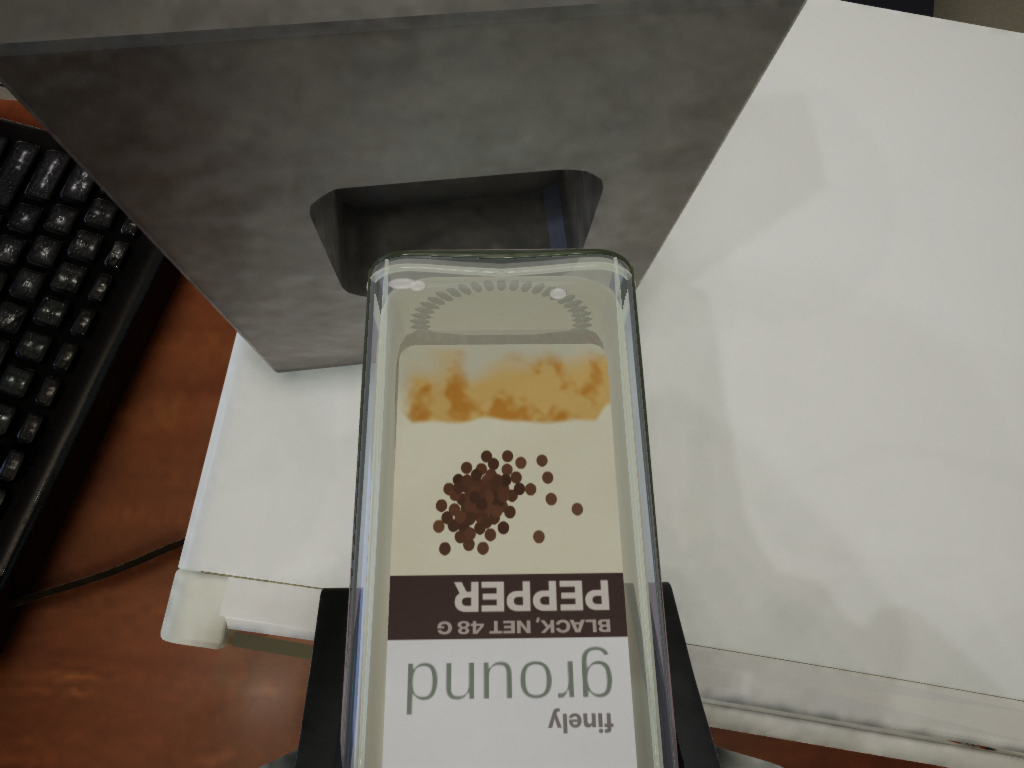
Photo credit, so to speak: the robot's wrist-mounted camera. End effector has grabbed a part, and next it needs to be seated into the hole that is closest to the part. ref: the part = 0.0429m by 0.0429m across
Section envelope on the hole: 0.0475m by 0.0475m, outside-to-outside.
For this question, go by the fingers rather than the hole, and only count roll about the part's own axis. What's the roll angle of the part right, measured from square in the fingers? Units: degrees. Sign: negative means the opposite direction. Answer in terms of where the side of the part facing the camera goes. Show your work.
Across its leading end, its midline runs from (382, 308) to (618, 306)
Square in the fingers, that would run from (382, 306) to (618, 307)
So it's rolled about 2° left
=> -2
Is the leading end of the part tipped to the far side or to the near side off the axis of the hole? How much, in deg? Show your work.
If it were straight, the part would be seen about 71° from end-on
It's seen about 61° from end-on
Its rear end leans 71 - 61 = 10° to the near side, so its leading end points to the far side
=> Far side, 10°
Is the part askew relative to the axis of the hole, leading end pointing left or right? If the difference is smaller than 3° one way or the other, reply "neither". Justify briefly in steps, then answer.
Leading end at (501, 307)
50 mm back along its center line: (505, 595)
If it were straight, that would be at (537, 596)
The difference has a component of 31.9 px left
At about 6.32 px/mm, that's 31.9 / 6.32 = 5.0 mm
Its rear end leans asin(5.0 / 50) = 6° that way, so its leading end points right
=> Right
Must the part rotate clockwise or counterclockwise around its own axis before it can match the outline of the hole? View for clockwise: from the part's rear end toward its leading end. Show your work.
Across its leading end, its midline runs from (382, 308) to (618, 306)
Matched to the hole, that would run from (382, 306) to (618, 307)
So it's rolled about 2° counterclockwise
=> Clockwise
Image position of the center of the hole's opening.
(459, 242)
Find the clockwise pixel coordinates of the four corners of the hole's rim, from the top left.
(299, 191), (612, 165), (572, 278), (347, 300)
